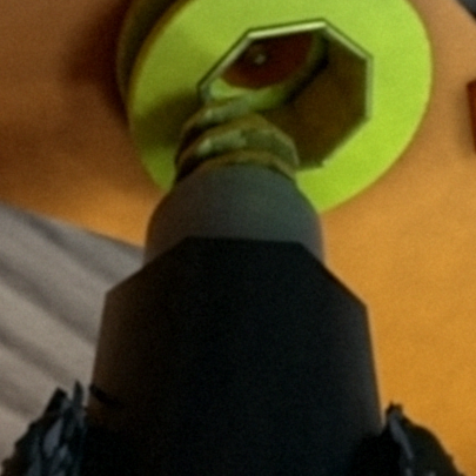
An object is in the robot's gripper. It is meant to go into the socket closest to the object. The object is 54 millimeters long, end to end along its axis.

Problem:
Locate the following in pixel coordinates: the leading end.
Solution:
(236, 140)

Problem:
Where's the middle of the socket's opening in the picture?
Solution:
(288, 103)

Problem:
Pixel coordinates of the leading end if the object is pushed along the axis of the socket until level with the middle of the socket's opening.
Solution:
(226, 113)

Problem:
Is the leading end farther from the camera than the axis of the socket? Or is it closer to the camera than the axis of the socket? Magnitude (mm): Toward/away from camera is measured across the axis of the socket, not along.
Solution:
2 mm closer

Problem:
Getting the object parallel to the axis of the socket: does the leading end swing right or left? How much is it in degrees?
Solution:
12° left

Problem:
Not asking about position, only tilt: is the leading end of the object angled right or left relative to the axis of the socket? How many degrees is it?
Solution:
12° right

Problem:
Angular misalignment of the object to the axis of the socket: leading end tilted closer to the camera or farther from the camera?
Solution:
Farther

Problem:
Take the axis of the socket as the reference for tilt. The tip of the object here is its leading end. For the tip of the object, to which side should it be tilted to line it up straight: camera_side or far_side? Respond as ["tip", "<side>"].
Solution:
["tip", "camera_side"]
